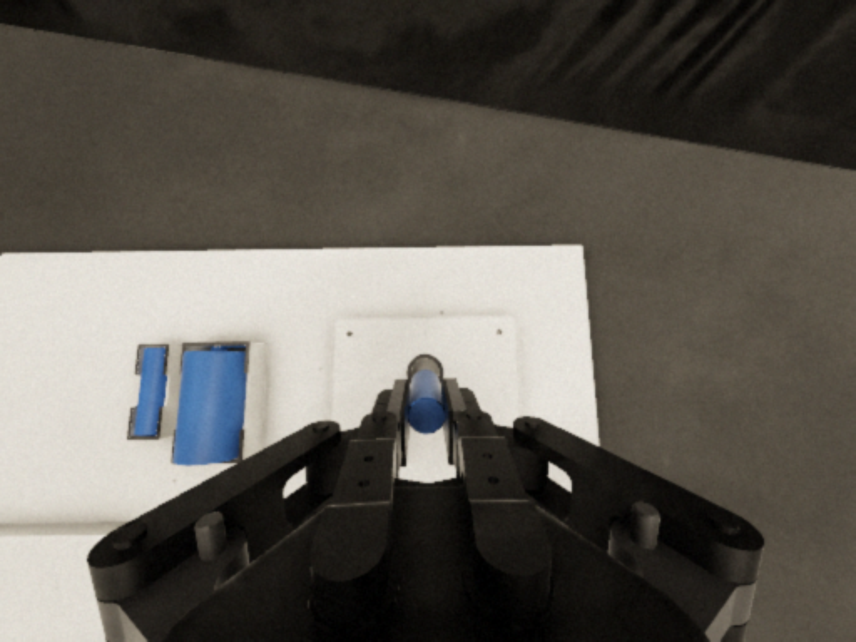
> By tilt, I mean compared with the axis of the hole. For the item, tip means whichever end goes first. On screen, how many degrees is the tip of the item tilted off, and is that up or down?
14°, up

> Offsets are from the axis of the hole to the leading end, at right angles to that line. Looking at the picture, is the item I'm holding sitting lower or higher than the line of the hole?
lower
